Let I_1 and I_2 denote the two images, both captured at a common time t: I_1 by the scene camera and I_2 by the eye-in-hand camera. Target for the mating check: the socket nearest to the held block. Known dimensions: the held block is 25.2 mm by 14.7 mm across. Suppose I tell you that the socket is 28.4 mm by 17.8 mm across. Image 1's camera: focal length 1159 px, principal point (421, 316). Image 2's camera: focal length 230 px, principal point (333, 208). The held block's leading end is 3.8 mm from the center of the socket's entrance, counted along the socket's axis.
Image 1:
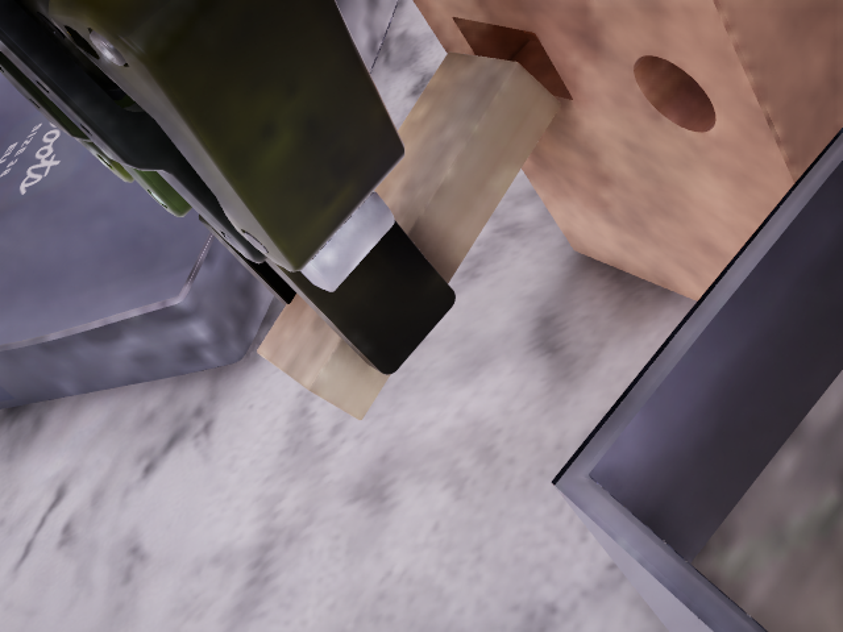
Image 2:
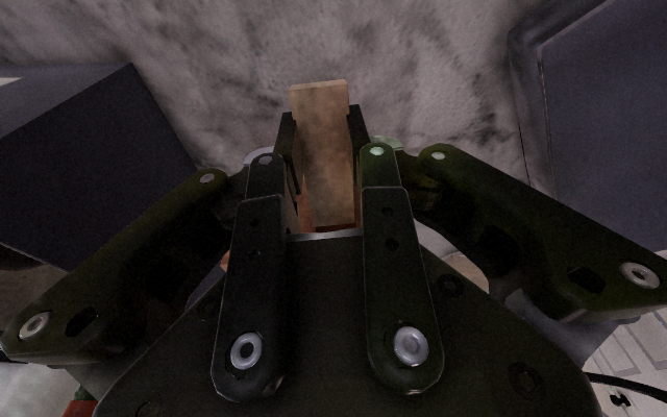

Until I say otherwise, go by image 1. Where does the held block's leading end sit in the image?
(504, 76)
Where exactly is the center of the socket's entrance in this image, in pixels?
(511, 57)
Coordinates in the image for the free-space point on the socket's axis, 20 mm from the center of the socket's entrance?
(446, 124)
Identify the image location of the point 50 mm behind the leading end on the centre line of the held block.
(374, 280)
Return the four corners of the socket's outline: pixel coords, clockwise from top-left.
(451, 16), (534, 32), (574, 100), (490, 79)
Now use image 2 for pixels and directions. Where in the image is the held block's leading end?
(333, 217)
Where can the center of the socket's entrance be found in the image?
(334, 223)
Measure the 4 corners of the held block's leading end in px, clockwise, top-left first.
(314, 212), (352, 209), (355, 223), (313, 227)
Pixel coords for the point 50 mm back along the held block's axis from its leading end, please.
(324, 140)
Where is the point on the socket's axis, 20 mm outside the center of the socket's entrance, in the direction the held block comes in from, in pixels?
(332, 202)
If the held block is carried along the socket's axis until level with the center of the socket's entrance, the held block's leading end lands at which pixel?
(334, 221)
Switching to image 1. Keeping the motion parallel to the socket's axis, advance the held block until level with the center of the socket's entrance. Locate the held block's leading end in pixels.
(516, 64)
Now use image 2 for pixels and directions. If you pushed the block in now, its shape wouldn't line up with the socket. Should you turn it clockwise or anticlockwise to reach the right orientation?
Turn it clockwise.
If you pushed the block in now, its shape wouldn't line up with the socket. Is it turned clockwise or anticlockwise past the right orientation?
It's turned anticlockwise past it.
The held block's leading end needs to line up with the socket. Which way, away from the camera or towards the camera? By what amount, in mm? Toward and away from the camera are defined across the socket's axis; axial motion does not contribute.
Towards, 1.7 mm
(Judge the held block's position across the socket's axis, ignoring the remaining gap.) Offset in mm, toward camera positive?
-1.7 mm
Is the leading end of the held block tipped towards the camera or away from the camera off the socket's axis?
Towards
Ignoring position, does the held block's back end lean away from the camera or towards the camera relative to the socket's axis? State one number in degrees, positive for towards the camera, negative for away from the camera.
-12.7
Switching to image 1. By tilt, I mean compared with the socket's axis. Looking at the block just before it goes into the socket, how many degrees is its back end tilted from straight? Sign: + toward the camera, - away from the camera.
-5.9°
